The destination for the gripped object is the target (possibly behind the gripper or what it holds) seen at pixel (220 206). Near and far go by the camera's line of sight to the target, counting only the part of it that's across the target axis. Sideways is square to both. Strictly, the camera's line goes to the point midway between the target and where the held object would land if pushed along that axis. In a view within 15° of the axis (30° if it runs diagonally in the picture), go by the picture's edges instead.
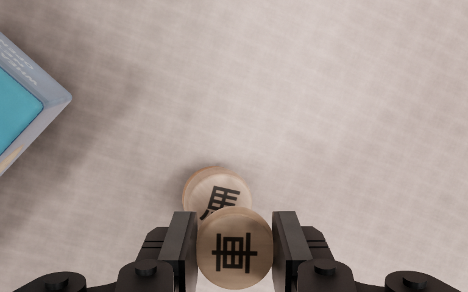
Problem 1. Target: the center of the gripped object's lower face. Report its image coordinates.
(234, 241)
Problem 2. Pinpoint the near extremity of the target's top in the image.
(205, 178)
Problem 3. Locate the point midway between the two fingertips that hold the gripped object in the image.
(235, 249)
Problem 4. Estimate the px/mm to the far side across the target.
2.6
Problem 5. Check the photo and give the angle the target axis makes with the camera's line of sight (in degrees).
22.2
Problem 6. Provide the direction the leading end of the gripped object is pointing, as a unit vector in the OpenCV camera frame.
[0.00, -0.14, 0.99]
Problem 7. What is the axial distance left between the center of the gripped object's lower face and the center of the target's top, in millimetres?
22
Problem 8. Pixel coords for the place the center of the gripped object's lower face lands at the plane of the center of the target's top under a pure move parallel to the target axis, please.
(221, 217)
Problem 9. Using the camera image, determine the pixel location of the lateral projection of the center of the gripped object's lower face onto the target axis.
(233, 229)
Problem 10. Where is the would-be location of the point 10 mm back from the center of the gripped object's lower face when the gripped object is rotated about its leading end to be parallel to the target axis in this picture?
(242, 254)
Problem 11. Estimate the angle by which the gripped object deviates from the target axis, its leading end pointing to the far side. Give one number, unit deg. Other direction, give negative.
10.3
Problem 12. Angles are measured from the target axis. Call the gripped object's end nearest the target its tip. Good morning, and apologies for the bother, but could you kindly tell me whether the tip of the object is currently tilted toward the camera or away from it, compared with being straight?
Away
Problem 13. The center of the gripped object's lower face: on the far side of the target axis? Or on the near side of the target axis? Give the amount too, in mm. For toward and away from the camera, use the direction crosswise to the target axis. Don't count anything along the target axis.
4 mm to the far side
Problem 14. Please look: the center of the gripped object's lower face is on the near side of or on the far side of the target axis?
far side
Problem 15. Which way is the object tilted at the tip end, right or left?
Right
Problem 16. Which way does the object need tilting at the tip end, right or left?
Left
